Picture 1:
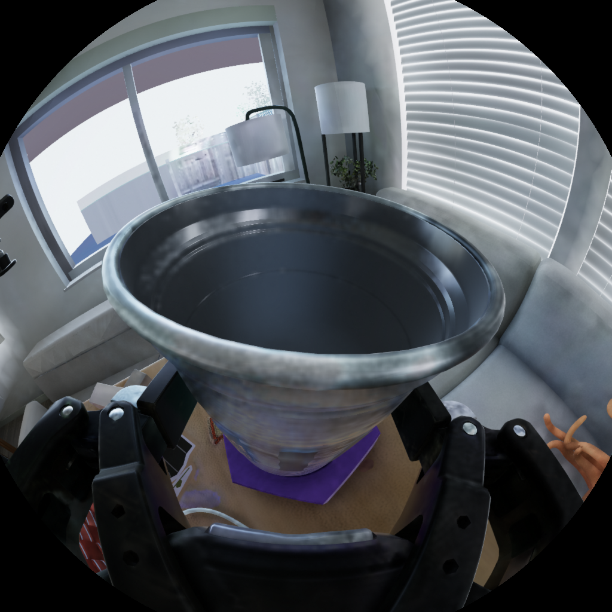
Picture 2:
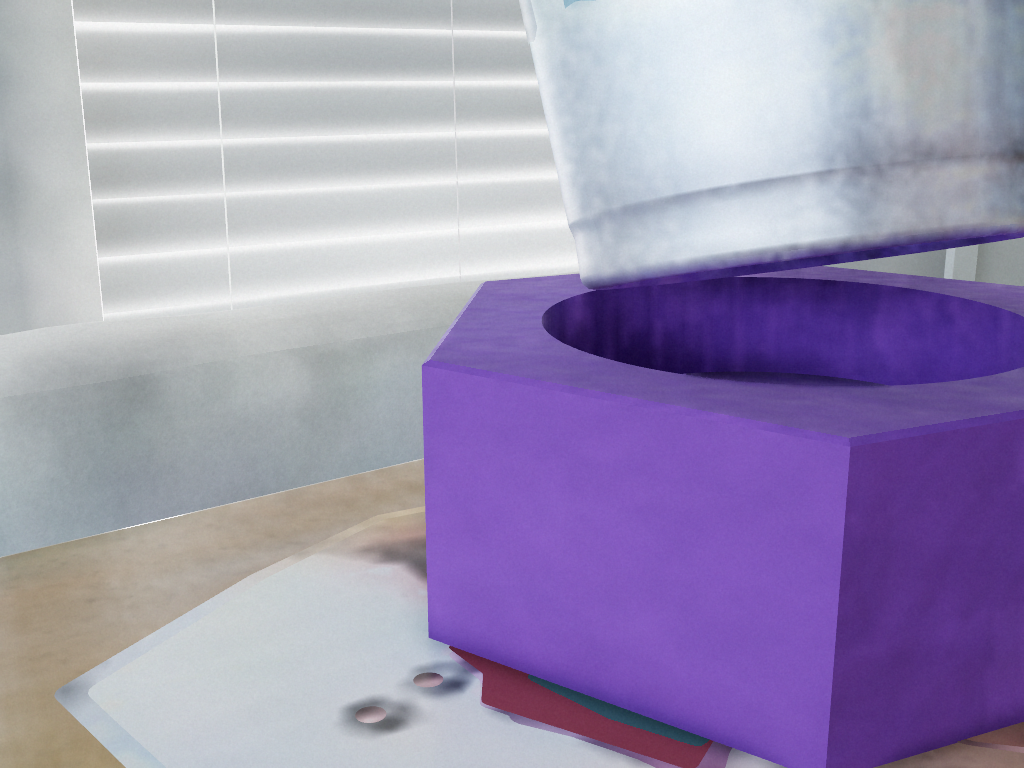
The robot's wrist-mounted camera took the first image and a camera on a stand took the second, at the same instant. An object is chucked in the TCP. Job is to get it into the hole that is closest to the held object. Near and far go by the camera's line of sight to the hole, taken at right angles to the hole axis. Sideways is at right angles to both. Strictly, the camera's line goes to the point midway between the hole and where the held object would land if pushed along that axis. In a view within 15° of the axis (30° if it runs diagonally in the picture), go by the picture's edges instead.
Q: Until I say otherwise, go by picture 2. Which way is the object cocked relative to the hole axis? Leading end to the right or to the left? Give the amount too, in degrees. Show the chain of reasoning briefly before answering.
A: Leading end at [812, 262]
30 mm back along its center line: [790, 54]
If it were straight, that would be at [826, 46]
The difference has a component of 36.6 px to the left
At about 7.32 px/mm, that's 36.6 / 7.32 = 5.0 mm
Its top leans asin(5.0 / 30) = 10° that way, so its leading end points to the right
So: 10° right
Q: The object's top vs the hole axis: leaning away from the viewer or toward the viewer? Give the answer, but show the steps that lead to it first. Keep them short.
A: If it were straight, the object would be seen about 81° from end-on
It's seen about 91° from end-on
Its top leans 91 - 81 = 10° away from the viewer, so its leading end points toward the viewer
So: Away
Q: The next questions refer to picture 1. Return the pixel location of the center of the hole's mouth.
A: [292, 423]
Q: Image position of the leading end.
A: [288, 424]
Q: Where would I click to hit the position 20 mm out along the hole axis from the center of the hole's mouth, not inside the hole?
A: [285, 413]
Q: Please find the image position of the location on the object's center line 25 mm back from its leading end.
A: [290, 406]
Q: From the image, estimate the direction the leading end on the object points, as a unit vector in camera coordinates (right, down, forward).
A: [-0.09, 0.79, 0.61]
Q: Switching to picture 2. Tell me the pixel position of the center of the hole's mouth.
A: [785, 320]
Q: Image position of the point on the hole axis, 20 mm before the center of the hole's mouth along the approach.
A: [794, 183]
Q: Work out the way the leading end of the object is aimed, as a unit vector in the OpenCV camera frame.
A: [0.12, 0.99, 0.05]
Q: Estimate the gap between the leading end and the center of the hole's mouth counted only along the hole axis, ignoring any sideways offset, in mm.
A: 8.6
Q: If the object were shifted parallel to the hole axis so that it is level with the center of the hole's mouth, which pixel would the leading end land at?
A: [809, 320]
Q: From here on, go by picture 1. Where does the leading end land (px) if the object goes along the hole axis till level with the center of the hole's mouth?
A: [291, 428]
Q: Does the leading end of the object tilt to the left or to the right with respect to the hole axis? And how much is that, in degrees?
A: 14° left
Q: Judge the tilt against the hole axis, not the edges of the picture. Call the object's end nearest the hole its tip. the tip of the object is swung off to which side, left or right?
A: left
